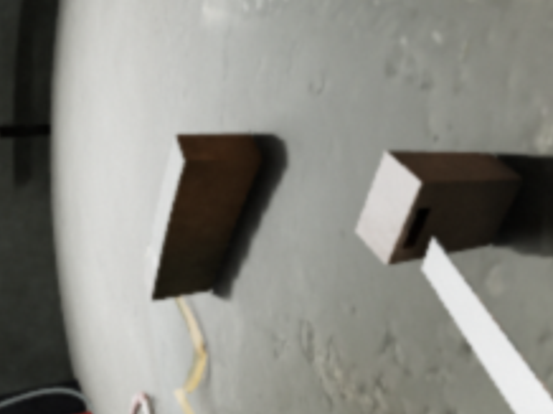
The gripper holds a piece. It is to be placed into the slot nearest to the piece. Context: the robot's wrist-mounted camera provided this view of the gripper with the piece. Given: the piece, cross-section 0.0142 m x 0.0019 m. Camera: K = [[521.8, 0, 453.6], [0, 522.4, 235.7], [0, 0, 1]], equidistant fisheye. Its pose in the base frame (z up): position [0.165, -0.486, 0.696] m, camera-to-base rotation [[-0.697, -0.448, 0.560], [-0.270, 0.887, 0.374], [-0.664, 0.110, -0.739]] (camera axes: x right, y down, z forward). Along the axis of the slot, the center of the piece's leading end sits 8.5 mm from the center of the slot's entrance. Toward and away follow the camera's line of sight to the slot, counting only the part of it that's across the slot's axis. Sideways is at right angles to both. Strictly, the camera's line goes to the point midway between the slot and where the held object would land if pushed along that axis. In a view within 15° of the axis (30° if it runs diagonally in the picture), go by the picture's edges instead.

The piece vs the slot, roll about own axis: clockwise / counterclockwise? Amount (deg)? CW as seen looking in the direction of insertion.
Hard to tell from this view: somewhere between 25° clockwise and 5° counterclockwise. A closer look or another angle would help.

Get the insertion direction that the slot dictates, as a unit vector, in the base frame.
[0.99, -0.17, 0.00]

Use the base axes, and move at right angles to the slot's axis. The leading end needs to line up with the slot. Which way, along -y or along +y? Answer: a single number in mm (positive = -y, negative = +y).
6.0

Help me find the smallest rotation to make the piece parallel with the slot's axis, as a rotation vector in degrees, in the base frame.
[-4, -23, -8]

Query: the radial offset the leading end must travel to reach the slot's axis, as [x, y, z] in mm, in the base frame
[-1.0, -6.0, 2.7]

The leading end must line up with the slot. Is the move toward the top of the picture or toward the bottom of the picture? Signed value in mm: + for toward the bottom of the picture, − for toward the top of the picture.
-3.4

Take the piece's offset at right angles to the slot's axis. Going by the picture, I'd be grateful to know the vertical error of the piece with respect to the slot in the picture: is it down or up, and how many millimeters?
Down, 3.4 mm

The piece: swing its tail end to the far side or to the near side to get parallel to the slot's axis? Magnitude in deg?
Far side, 24°

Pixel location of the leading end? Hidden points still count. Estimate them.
(429, 253)

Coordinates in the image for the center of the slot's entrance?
(416, 228)

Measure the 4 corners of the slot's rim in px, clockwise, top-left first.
(418, 208), (431, 207), (413, 247), (401, 249)

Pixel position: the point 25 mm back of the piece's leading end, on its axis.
(453, 289)

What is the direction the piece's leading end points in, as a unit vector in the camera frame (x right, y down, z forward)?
[-0.38, -0.47, 0.80]

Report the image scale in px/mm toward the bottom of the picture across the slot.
2.6

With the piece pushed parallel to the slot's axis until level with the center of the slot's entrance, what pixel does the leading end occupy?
(415, 240)
